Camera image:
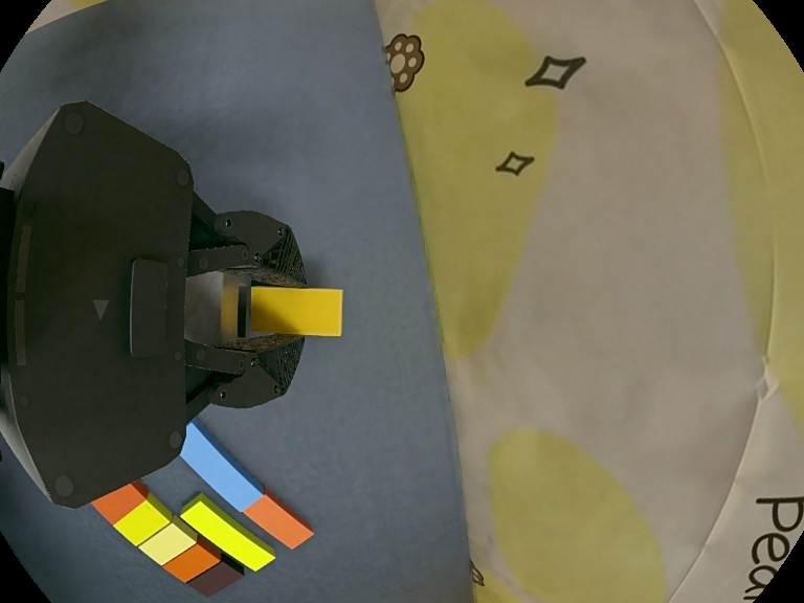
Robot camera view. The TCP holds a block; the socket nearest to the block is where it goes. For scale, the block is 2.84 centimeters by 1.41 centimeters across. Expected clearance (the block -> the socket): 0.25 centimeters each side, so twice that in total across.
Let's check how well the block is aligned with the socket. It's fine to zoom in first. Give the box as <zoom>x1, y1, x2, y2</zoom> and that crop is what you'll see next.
<zoom>190, 200, 370, 380</zoom>
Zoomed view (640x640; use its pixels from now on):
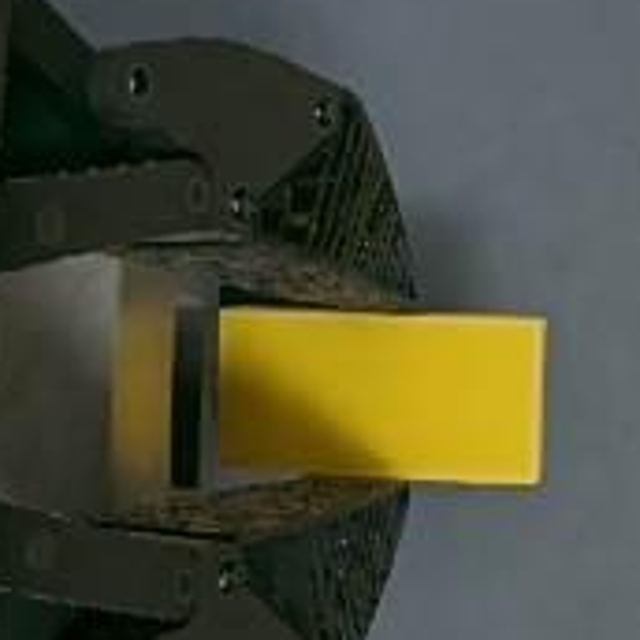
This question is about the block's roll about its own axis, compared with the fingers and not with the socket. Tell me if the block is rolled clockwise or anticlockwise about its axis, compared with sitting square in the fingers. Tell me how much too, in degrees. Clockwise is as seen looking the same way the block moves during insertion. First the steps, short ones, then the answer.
Across its leading end, its midline runs from [228, 464] to [229, 306]
Square in the fingers, that would run from [226, 465] to [232, 307]
So it's rolled about 5° anticlockwise
Answer: anticlockwise, 5 degrees
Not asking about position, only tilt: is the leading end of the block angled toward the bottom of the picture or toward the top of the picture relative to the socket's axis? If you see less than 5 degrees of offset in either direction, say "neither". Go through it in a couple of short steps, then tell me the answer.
Leading end at [228, 386]
50 mm back along its center line: [499, 397]
If it were straight, that would be at [500, 399]
The difference has a component of 2.0 px toward the top of the picture
At about 5.65 px/mm, that's 2.0 / 5.65 = 0.4 mm
Its back end leans asin(0.4 / 50) = 0° that way
Answer: neither
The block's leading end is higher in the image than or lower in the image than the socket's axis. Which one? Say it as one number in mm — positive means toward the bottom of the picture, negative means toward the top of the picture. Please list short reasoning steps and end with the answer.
Leading end at [228, 386], socket at [186, 401]
Gap along the axis ≈ 6.2 mm
Pushed straight in, it lands at [196, 384]
Its miss has a component of 17.0 px toward the top of the picture
Scale that way ≈ 5.65 px/mm
Offset = 17.0 / 5.65 = 3.0 mm
Answer: -3.0
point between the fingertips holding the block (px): [390, 393]
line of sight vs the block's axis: 72 degrees
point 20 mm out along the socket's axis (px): [295, 406]
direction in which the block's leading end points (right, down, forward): [-0.99, -0.04, -0.14]
